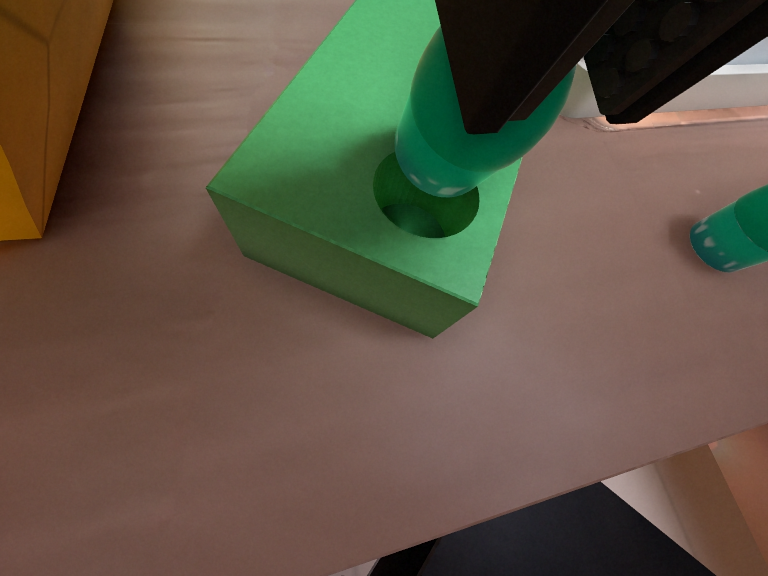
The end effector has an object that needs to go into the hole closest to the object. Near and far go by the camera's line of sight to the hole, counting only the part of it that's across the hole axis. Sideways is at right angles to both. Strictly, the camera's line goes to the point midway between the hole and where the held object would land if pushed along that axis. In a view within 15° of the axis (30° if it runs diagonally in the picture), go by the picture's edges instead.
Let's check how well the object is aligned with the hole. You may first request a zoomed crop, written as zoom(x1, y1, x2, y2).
zoom(300, 50, 570, 320)
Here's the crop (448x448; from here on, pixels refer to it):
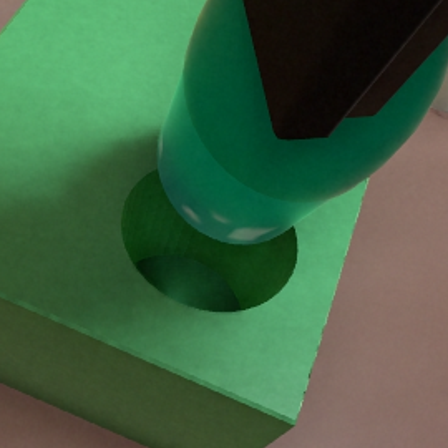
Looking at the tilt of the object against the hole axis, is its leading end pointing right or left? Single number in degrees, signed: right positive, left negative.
-9
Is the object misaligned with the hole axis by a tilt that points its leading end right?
No
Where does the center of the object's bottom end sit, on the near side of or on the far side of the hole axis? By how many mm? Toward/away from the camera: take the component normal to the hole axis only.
Far side, 8.9 mm
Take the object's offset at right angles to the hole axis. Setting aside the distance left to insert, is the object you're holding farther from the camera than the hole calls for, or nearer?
Farther
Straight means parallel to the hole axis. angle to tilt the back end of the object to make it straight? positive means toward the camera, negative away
-15°
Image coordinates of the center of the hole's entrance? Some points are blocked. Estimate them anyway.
[211, 232]
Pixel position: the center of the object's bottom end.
[235, 166]
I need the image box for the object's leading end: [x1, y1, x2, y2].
[155, 87, 309, 246]
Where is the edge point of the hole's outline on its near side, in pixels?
[180, 303]
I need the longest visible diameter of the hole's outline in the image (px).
182 px
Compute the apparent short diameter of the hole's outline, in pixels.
145 px
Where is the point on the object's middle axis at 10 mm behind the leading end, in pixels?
[264, 128]
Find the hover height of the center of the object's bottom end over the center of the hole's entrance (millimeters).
4.3 mm
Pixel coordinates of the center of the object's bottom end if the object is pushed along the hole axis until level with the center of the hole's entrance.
[226, 187]
